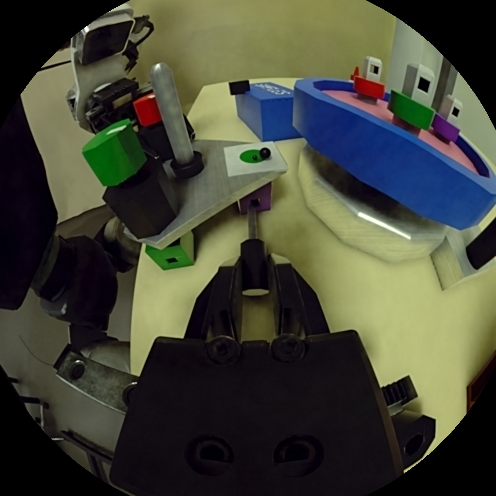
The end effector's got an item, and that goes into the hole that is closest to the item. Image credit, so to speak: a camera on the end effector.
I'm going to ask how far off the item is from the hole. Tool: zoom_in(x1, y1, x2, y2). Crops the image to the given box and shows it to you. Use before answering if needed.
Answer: zoom_in(200, 160, 300, 260)
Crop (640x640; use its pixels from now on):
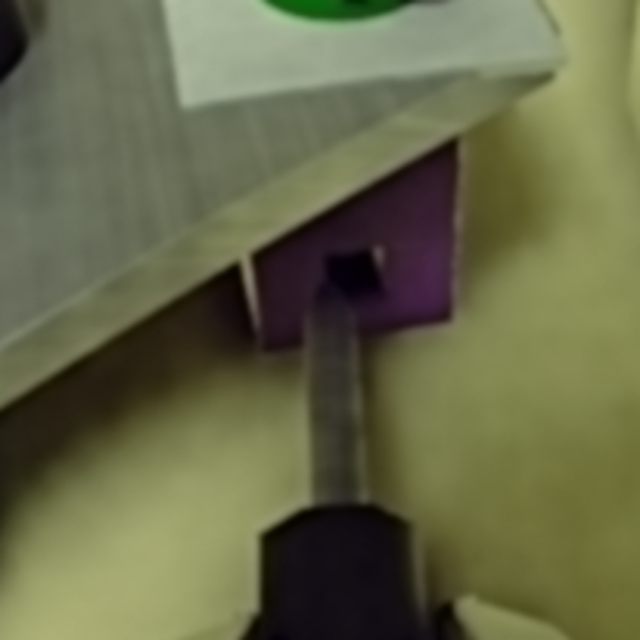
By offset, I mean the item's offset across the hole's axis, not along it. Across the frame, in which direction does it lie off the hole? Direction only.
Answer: left
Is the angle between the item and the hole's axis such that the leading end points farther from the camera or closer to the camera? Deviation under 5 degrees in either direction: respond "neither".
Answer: neither
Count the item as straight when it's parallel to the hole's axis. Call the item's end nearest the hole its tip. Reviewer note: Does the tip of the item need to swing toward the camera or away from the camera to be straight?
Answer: The tip needs to swing 3° away from the camera.
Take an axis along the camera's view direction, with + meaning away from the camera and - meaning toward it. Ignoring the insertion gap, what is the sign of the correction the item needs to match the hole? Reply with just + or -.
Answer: +
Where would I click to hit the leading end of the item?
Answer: (327, 286)
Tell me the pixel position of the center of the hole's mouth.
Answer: (355, 276)
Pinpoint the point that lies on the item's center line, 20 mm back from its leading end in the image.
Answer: (335, 452)
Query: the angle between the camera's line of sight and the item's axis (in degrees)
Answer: 50
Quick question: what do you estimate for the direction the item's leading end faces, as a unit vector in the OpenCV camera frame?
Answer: [-0.03, -0.89, 0.45]
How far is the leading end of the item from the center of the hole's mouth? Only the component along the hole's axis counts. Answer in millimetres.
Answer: 4 mm
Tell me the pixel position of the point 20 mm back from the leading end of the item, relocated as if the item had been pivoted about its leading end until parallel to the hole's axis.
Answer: (365, 440)
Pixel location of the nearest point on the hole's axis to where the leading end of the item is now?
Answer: (362, 301)
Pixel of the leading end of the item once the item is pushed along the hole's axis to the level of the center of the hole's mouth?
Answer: (321, 260)
